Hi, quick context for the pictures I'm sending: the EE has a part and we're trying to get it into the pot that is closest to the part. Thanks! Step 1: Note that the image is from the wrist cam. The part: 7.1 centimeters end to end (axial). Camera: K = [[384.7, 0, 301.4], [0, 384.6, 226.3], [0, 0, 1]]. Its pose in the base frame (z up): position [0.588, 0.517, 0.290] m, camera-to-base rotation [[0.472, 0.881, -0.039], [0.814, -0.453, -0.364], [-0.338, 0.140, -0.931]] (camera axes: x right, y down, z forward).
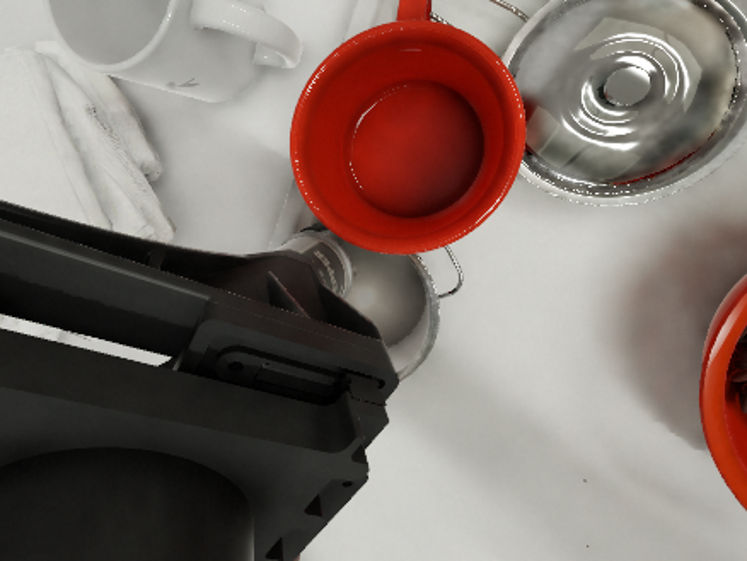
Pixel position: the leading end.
(313, 271)

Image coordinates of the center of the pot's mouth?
(345, 307)

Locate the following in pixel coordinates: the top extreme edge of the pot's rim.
(346, 226)

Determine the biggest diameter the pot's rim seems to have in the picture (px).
167

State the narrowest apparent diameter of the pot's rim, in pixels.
150

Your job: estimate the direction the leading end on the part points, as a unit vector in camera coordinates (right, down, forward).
[0.42, -0.18, 0.89]

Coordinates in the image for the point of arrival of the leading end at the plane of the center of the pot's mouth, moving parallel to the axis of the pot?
(316, 269)

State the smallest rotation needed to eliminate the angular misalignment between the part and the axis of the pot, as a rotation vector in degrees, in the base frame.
[-6, 0, 0]

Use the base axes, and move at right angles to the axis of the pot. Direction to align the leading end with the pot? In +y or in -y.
+y

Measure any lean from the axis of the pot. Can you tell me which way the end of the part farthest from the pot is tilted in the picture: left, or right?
Left

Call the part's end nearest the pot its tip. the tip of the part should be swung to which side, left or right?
left

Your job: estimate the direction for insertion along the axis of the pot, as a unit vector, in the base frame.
[0.00, 0.00, -1.00]

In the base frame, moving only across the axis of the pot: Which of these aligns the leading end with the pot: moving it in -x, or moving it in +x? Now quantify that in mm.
26 mm +x

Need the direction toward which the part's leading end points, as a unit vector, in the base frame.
[0.01, 0.10, -1.00]

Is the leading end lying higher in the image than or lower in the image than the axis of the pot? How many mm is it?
20 mm higher
